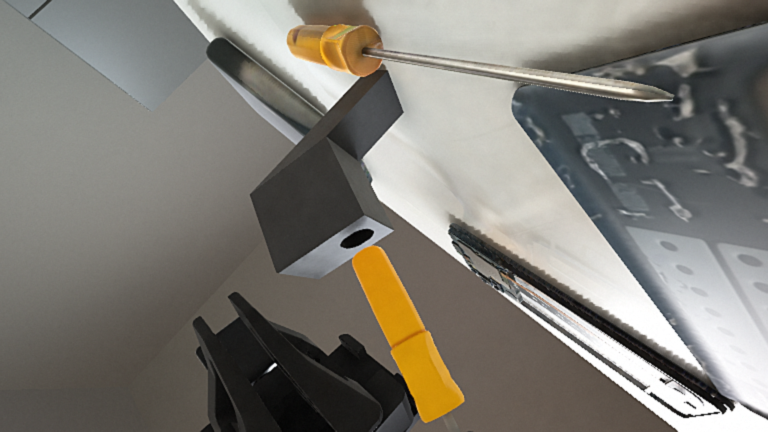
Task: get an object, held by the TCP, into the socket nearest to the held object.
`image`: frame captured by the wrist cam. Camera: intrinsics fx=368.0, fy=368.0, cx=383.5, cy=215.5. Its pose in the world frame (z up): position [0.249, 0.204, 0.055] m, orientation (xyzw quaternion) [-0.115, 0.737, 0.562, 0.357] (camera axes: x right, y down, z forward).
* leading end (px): (365,252)
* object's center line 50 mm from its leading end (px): (442,406)
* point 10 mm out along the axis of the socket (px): (368,263)
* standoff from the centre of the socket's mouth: 7.4 mm
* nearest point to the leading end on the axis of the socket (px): (365,257)
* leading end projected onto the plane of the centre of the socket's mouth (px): (356,233)

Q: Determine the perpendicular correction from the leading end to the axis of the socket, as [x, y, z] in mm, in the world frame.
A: [0.4, 4.6, 1.1]

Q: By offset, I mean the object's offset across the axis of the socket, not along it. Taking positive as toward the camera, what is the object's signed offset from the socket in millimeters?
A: +4.7 mm

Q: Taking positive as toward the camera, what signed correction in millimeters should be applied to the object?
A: -4.7 mm

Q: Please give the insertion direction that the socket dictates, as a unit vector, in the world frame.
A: [0.93, 0.00, -0.38]

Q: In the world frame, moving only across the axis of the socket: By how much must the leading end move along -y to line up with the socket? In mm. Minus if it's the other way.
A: -4.6

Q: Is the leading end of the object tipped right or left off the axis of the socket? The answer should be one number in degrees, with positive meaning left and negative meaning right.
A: 1.5

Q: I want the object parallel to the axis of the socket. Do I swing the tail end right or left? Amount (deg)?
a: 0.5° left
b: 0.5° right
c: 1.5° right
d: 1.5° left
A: d

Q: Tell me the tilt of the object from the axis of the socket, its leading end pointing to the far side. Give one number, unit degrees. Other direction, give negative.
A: -0.5
